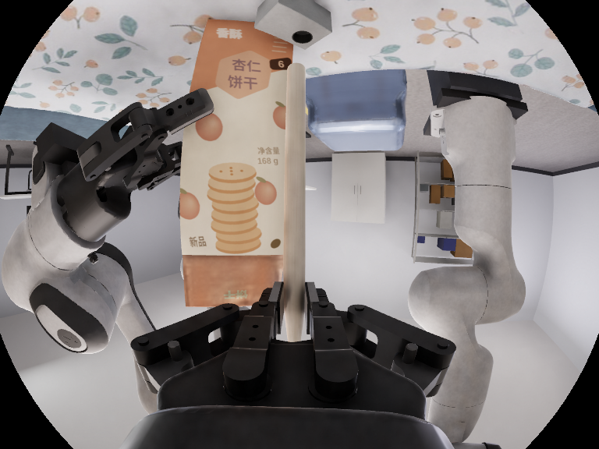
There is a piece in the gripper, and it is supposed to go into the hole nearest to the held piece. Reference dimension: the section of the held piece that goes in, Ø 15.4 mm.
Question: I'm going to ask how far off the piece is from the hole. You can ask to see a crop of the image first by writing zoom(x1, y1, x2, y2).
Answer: zoom(220, 0, 350, 130)
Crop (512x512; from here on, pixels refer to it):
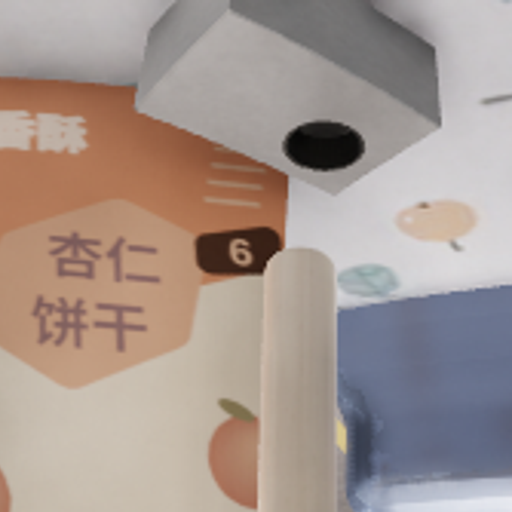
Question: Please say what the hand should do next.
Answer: Swing the piece's rear end 6 degrees further from the camera, pivoting on its leading end. Move the piece 4.3 mm to the right. Then guide it straight in.
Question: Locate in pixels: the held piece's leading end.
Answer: [301, 259]
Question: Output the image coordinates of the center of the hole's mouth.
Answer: [323, 146]
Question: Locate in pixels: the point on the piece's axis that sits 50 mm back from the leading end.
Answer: [297, 444]
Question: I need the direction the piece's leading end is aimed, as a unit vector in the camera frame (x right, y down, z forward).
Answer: [0.01, -1.00, 0.02]
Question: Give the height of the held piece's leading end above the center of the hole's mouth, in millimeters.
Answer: 37.0 mm
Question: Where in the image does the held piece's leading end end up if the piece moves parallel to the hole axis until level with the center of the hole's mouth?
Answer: [305, 146]
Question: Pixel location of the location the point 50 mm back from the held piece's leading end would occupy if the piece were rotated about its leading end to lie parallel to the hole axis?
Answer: [294, 455]
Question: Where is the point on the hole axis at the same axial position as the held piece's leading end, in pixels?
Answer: [321, 260]
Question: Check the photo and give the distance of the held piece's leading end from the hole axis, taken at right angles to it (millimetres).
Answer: 4.3 mm
